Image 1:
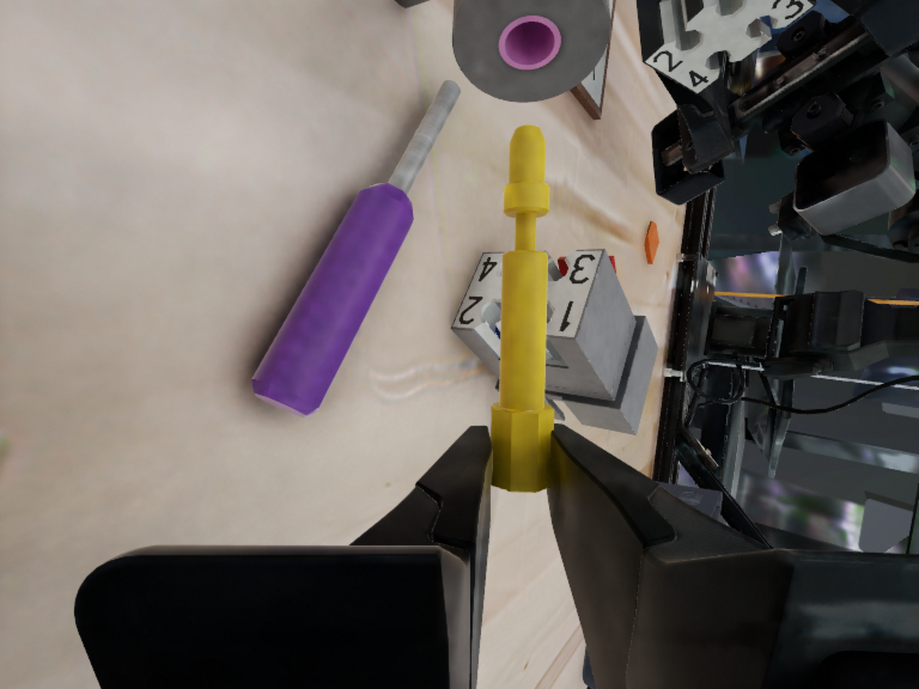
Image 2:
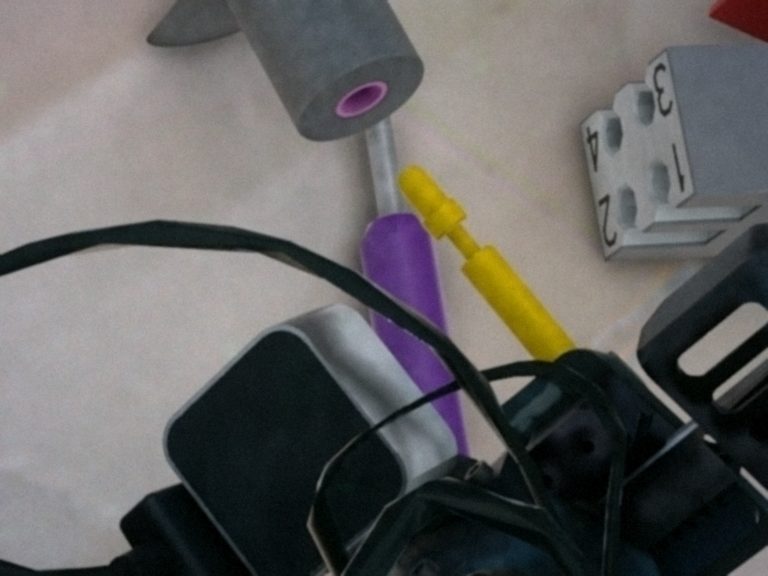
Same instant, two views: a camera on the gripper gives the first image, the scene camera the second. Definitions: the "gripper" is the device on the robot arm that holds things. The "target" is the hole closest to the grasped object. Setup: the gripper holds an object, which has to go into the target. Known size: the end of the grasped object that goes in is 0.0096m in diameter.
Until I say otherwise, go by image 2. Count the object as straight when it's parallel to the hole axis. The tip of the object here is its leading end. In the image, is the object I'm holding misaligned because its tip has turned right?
No

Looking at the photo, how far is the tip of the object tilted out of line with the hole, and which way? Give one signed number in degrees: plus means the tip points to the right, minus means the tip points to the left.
-10°

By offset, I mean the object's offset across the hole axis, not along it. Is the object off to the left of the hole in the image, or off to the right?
It's off to the right.

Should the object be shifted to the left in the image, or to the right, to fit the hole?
It should be shifted to the left.

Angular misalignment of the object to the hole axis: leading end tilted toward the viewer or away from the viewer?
Toward

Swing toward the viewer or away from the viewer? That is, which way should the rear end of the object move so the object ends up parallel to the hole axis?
Toward

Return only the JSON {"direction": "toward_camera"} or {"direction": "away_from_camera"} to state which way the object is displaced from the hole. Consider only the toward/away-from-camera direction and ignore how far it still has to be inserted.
{"direction": "away_from_camera"}

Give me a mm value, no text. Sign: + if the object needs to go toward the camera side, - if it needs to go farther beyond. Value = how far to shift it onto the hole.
1.6

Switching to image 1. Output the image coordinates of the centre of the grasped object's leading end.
[527, 129]

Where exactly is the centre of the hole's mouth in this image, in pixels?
[529, 44]

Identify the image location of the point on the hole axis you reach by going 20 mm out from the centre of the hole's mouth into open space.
[529, 120]

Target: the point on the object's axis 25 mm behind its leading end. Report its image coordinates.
[525, 250]

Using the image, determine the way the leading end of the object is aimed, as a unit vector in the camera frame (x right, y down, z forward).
[0.01, -1.00, -0.05]

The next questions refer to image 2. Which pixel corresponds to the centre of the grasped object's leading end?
[404, 171]

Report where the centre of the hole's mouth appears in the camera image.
[361, 99]

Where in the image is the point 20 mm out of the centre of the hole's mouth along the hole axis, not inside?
[400, 167]

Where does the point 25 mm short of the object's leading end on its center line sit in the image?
[473, 253]

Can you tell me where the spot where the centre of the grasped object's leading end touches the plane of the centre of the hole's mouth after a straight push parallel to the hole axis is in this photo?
[365, 100]

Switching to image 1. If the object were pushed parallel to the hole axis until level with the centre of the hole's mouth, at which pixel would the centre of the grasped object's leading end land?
[527, 51]

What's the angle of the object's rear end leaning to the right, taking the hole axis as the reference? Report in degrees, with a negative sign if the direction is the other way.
-1
